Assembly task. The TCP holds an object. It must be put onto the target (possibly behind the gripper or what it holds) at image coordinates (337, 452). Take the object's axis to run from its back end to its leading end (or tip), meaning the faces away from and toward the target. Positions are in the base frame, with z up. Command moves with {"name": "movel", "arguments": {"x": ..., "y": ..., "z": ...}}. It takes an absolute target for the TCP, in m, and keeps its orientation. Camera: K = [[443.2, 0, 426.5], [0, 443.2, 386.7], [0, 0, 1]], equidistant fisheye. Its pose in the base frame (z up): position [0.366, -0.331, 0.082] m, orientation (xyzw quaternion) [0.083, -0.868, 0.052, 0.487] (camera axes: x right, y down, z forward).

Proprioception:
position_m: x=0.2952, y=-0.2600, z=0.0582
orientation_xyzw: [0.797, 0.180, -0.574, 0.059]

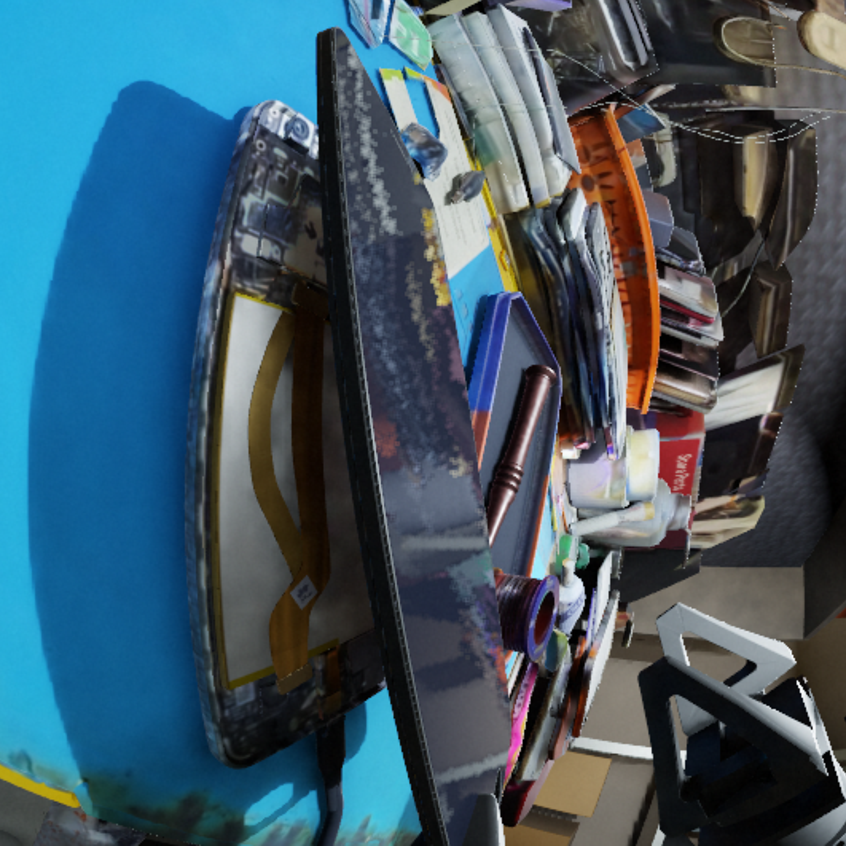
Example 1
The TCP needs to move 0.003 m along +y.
{"name": "movel", "arguments": {"x": 0.2952, "y": -0.2570, "z": 0.0582}}
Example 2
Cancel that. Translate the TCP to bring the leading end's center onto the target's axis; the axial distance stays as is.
{"name": "movel", "arguments": {"x": 0.2868, "y": -0.2676, "z": 0.0582}}
